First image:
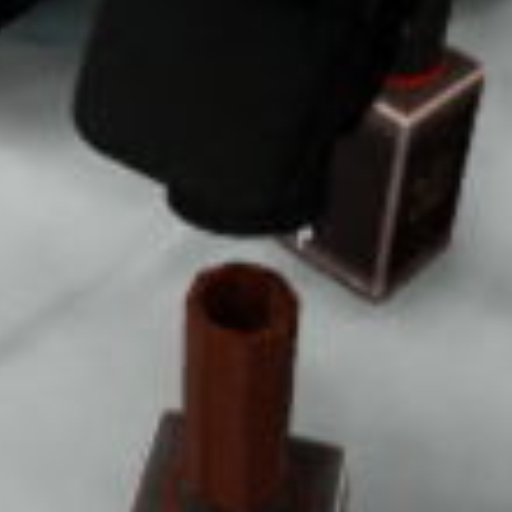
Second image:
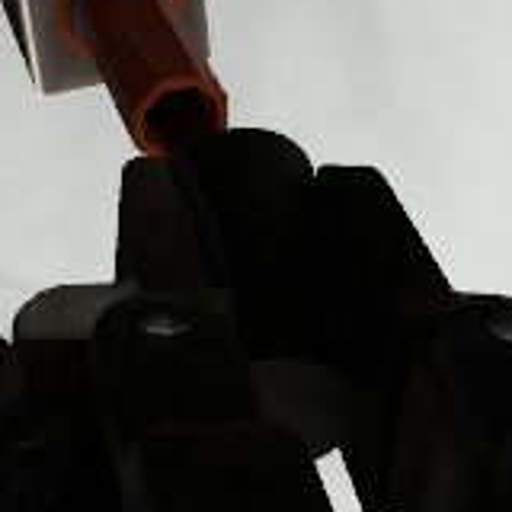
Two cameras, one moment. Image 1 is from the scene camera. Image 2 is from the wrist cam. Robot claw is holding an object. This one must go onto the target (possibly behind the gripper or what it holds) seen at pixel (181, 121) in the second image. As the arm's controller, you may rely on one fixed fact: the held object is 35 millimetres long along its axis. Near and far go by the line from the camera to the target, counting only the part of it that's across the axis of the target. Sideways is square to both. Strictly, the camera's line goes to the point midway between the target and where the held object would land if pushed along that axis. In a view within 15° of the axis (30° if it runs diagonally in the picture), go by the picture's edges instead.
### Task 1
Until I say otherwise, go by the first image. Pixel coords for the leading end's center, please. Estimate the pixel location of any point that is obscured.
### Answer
(249, 197)

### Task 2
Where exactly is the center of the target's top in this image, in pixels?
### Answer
(242, 301)

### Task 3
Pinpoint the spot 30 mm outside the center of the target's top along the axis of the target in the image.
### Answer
(264, 61)

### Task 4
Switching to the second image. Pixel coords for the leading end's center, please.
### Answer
(240, 184)

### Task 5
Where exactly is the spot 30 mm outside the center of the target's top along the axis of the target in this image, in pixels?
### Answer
(255, 263)

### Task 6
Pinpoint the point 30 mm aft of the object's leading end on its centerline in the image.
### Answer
(270, 382)

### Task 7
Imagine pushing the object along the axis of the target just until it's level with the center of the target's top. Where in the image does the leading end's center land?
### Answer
(201, 114)

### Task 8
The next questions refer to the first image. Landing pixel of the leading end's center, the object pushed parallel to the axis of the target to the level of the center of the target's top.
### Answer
(240, 318)

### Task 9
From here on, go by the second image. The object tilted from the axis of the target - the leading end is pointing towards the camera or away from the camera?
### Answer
towards

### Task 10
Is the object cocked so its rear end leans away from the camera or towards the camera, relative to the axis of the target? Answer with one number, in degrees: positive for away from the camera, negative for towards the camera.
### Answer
2

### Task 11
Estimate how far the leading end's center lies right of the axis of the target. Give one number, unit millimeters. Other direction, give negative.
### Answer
2.6

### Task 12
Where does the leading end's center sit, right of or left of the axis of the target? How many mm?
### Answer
right, 2.6 mm

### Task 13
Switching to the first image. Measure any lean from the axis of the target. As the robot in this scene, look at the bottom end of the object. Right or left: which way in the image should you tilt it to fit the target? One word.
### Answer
left

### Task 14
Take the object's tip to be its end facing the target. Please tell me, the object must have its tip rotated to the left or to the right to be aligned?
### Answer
To the left.
